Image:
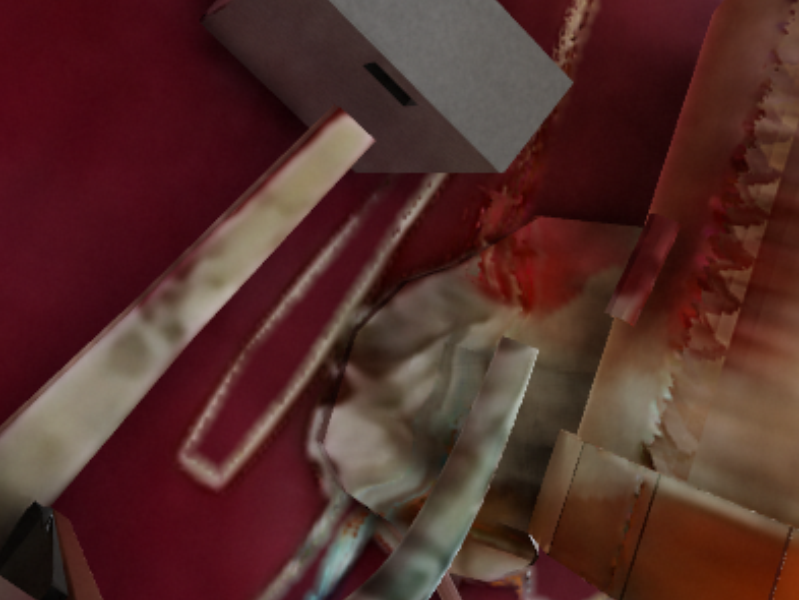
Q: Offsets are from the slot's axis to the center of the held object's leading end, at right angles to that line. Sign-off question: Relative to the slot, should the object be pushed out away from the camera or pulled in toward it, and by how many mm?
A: In toward the camera, 2 mm

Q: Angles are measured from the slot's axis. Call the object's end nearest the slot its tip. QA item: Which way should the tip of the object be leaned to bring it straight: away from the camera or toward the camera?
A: The tip should be leaned 14° away from the camera.

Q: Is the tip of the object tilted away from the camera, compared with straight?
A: No

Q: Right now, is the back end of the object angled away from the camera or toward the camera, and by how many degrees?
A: Away from the camera, 14 degrees

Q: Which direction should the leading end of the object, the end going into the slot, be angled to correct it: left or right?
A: left
